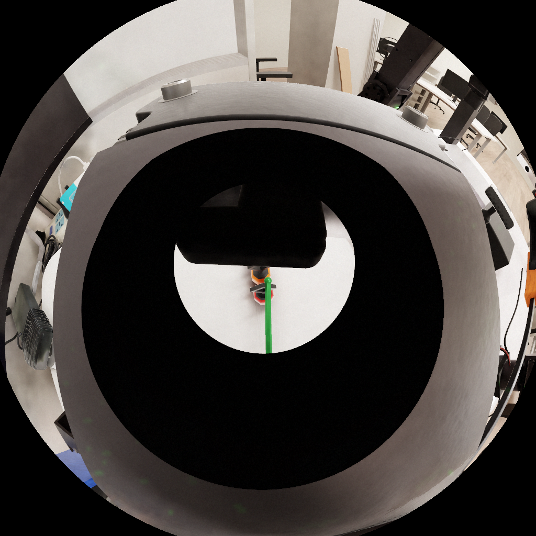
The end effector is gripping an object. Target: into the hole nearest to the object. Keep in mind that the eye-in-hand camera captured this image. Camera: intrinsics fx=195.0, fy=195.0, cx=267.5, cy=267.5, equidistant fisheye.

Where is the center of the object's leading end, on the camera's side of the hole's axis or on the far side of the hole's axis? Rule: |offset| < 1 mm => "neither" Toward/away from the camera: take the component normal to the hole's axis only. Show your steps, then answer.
Leading end at (267, 277), hole at (260, 267)
Gap along the axis ≈ 10.0 mm
Pushed straight in, it lands at (265, 263)
Its miss has a component of 3.2 px towards the camera
Scale that way ≈ 0.47 px/mm
Offset = 3.2 / 0.47 = 6.8 mm
Final answer: camera's side
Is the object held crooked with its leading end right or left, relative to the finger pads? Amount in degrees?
0°
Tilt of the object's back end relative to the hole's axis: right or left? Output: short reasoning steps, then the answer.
Leading end at (267, 277)
50 mm back along its center line: (268, 350)
If it were straight, that would be at (278, 349)
The difference has a component of 10.2 px left
At about 1.54 px/mm, that's 10.2 / 1.54 = 6.6 mm
Its back end leans asin(6.6 / 50) = 8° that way, so its leading end points right
Final answer: left
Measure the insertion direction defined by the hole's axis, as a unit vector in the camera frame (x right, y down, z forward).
[-0.14, -0.93, 0.33]
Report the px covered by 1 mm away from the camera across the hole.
0.5
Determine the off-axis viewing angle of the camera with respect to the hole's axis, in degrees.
70°
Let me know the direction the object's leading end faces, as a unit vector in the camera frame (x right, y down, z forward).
[-0.01, -0.95, 0.32]
